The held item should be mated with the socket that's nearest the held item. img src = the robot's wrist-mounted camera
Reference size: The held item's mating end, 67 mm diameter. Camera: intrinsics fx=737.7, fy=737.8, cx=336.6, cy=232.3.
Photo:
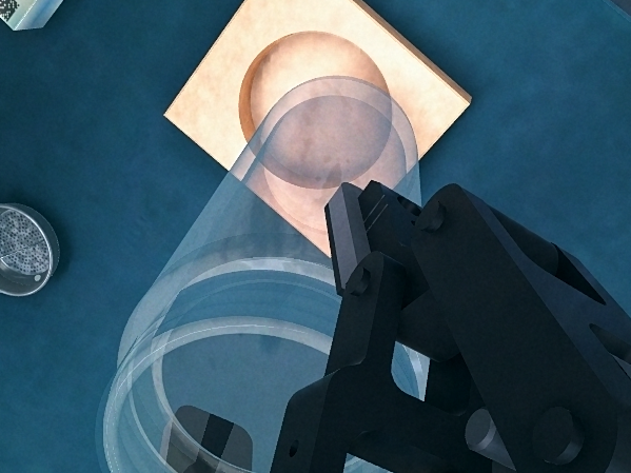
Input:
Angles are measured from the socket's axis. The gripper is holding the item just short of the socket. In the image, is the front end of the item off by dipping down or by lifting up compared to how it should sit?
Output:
up

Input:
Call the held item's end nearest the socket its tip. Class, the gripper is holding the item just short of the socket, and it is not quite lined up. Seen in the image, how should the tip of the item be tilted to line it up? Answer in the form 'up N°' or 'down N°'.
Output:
down 4°

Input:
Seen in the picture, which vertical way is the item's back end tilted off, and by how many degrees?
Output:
Down, 4°

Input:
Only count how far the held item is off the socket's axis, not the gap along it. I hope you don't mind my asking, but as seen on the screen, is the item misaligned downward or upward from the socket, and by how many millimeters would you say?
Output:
Downward, 14.3 mm

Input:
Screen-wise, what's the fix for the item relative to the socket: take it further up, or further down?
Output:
Take it further up on the screen.

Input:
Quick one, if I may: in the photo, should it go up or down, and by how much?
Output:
Up, 14.3 mm

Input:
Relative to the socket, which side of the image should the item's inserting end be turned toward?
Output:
Right

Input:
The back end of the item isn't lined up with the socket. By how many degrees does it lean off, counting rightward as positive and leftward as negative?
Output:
+8°

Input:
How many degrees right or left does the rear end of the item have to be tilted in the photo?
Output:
8° left.

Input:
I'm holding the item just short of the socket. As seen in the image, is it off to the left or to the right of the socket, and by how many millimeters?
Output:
To the right, 14.0 mm

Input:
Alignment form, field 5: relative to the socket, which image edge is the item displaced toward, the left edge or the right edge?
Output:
Right edge
